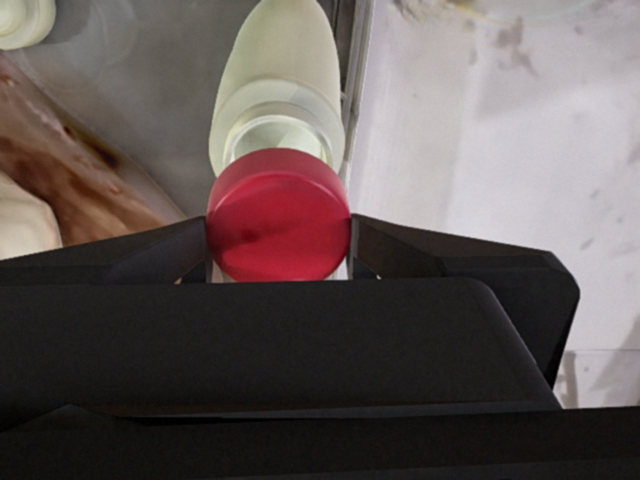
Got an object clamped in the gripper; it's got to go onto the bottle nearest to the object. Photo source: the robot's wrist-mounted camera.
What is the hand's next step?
Tilt the object's tail end 9° to the near side, pivoting on its leading end. Shift the object 6 mm to the near side. Then push it straight on.
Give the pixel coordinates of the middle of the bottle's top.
[278, 169]
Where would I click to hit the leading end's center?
[279, 210]
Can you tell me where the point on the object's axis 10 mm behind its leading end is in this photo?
[279, 231]
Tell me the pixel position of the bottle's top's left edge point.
[222, 171]
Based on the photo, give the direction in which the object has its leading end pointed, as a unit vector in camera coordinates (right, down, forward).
[-0.07, -0.57, 0.82]
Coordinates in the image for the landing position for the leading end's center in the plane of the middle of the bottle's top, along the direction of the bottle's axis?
[278, 190]
